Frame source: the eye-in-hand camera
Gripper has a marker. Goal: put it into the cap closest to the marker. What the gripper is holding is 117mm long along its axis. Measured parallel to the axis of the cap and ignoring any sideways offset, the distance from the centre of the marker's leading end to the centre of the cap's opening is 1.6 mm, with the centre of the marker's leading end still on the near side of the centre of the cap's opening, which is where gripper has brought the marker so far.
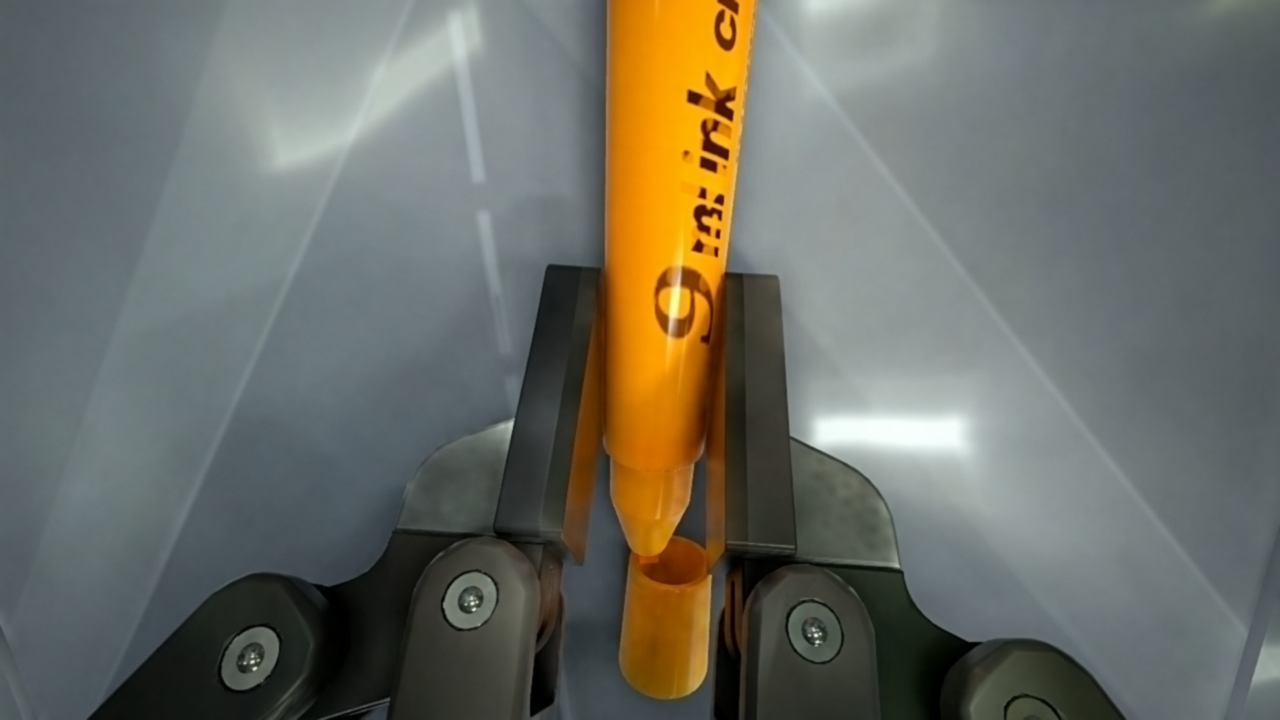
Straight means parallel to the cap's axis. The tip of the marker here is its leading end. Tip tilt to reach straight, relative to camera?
5.2° toward the camera.

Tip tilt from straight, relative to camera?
5.2° away from the camera.

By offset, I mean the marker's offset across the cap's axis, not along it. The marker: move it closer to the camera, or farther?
Farther

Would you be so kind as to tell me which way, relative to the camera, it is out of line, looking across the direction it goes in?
Toward the camera

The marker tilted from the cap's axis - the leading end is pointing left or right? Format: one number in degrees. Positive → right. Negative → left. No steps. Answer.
-0.3
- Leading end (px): (648, 563)
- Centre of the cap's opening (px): (670, 559)
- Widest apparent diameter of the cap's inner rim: 71 px
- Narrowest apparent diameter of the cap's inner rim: 46 px
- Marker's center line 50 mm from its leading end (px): (665, 305)
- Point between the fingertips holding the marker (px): (661, 310)
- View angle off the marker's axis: 46.2°
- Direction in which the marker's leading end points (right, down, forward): [-0.05, 0.92, 0.38]
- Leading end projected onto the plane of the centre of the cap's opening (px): (647, 570)
